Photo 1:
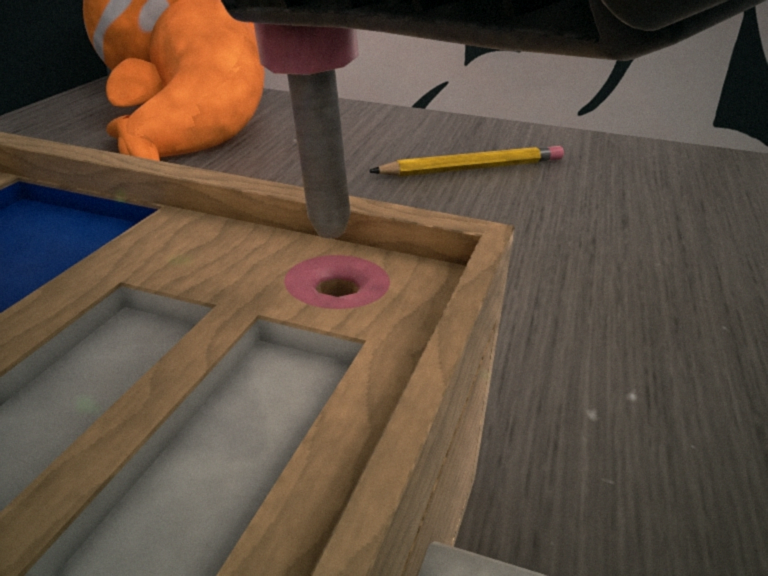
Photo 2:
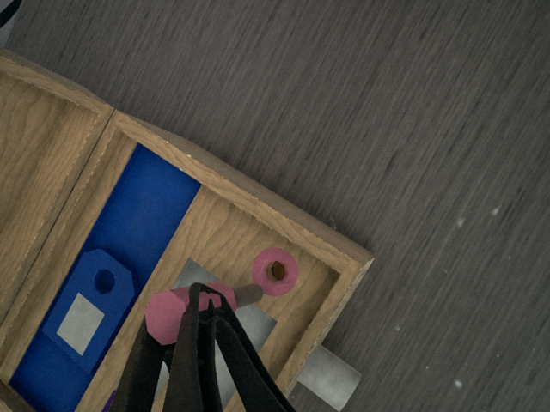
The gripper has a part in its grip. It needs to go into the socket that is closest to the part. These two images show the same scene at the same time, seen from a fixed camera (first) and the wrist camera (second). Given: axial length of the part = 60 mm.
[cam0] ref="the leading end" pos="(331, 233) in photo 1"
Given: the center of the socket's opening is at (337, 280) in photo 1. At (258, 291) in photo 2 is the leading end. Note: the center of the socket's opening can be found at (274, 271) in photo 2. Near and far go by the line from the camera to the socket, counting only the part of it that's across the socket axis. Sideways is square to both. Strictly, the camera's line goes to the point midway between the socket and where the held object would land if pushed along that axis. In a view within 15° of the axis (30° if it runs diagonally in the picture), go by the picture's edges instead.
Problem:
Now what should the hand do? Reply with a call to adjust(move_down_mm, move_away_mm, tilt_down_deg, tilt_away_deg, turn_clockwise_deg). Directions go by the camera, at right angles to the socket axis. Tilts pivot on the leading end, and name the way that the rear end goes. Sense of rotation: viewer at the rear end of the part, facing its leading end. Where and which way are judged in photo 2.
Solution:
adjust(-5.7, -4.7, 3, -6, 0)
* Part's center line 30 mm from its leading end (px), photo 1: (311, 73)
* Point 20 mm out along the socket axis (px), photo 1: (338, 191)
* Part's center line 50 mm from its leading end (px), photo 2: (186, 311)
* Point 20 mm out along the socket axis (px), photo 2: (259, 276)
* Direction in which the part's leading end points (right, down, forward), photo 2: [0.41, 0.06, 0.91]
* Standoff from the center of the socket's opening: 14.7 mm
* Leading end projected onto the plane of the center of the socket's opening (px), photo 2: (269, 287)
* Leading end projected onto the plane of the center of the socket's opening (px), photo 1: (331, 298)
